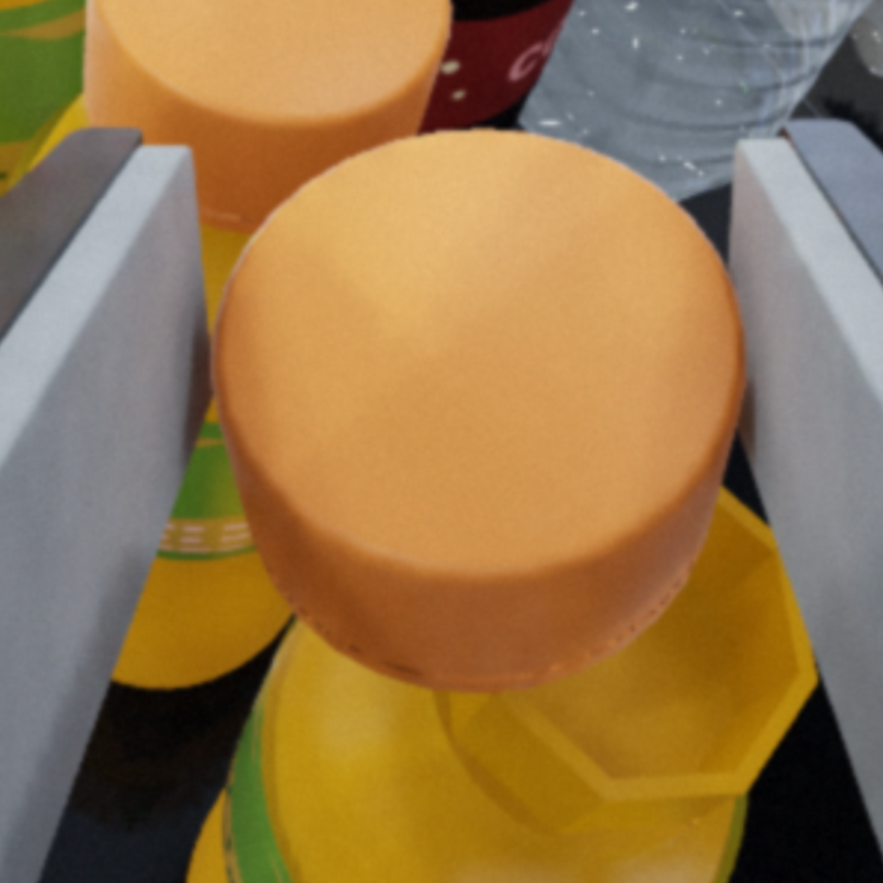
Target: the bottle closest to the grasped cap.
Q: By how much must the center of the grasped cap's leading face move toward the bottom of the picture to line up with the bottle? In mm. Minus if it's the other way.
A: 7
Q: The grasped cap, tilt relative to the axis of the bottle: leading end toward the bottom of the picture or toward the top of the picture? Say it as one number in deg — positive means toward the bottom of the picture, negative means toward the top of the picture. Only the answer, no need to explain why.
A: 4
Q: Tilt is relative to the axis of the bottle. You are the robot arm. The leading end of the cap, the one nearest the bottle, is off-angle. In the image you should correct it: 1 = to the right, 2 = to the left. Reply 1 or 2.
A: 2
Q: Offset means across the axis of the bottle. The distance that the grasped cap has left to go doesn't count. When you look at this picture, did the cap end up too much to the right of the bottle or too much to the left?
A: left
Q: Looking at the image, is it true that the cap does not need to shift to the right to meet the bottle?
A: No
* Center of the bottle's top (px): [650, 616]
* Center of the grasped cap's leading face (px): [481, 460]
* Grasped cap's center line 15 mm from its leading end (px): [480, 346]
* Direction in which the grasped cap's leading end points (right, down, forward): [-0.03, 0.61, 0.79]
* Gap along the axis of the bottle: 9 mm
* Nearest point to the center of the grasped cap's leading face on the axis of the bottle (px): [692, 578]
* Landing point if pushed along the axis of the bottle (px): [453, 505]
